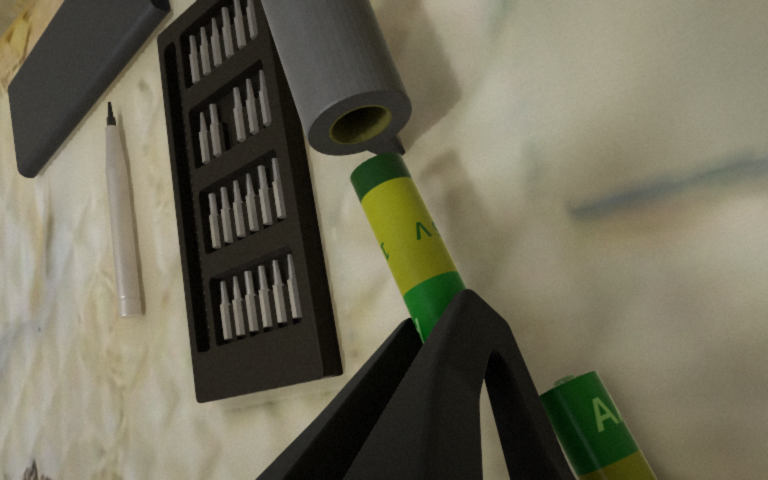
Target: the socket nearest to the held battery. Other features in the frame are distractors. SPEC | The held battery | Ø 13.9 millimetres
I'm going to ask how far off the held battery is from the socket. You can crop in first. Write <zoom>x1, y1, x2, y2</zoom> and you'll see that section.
<zoom>210, 0, 590, 380</zoom>
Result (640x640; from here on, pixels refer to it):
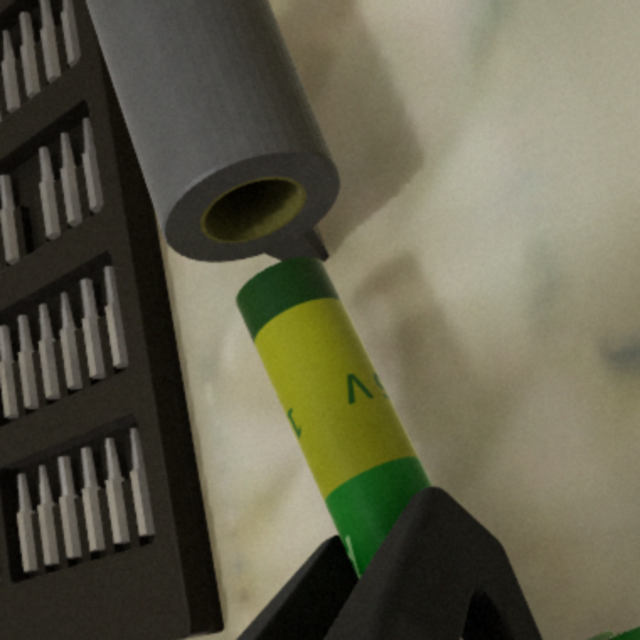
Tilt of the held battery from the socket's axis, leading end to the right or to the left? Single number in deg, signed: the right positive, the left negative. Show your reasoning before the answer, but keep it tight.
Leading end at [279, 283]
30 mm back along its center line: [365, 466]
If it were straight, that would be at [350, 473]
The difference has a component of 16.7 px to the right
At about 7.46 px/mm, that's 16.7 / 7.46 = 2.2 mm
Its rear end leans asin(2.2 / 30) = 4° that way, so its leading end points to the left
Answer: -4
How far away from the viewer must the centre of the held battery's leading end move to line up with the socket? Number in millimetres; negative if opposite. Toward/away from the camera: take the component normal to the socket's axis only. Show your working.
Leading end at [279, 283], socket at [253, 211]
Gap along the axis ≈ 11.3 mm
Pushed straight in, it lands at [256, 219]
Its miss has a component of 8.2 px away from the viewer
Scale that way ≈ 3.48 px/mm
Offset = 8.2 / 3.48 = 2.4 mm
Answer: -2.4
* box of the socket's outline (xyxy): [204, 179, 302, 240]
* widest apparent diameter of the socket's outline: 103 px
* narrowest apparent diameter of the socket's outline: 53 px
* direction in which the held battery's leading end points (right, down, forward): [-0.39, -0.86, 0.33]
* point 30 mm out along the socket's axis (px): [321, 393]
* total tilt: 4 degrees
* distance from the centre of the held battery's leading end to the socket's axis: 2.3 mm
